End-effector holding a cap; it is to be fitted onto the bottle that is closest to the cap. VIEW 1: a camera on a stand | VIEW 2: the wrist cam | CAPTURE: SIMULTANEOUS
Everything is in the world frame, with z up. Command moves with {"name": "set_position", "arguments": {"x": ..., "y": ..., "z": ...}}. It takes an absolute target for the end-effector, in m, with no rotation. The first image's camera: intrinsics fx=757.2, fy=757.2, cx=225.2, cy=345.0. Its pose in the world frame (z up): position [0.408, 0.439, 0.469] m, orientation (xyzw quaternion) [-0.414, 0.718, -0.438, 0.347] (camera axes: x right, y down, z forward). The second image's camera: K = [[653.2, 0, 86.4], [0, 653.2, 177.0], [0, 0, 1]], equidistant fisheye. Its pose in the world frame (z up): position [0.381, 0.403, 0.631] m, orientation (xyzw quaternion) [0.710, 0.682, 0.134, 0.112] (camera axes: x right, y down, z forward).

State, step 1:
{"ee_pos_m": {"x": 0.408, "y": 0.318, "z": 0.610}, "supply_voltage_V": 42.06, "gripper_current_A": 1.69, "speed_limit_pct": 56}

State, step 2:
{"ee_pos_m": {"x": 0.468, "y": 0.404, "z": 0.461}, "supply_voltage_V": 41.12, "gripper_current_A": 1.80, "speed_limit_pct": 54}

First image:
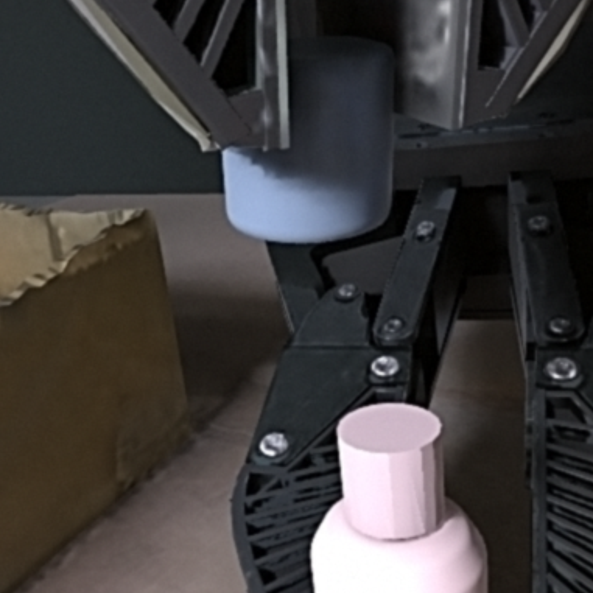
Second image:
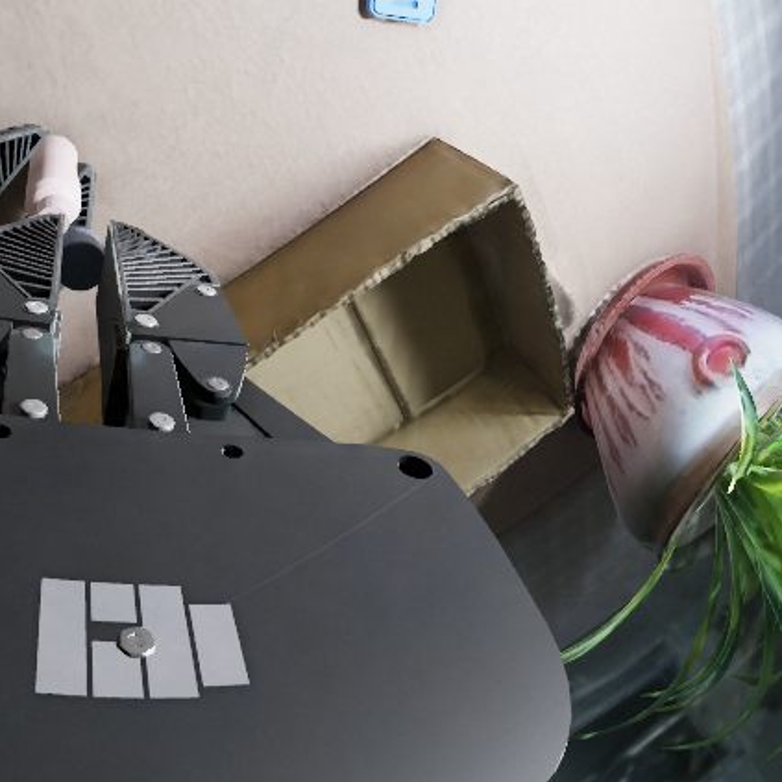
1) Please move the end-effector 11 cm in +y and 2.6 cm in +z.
{"name": "set_position", "arguments": {"x": 0.468, "y": 0.514, "z": 0.487}}
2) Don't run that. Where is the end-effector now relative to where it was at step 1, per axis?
{"x": 0.060, "y": 0.086, "z": -0.149}
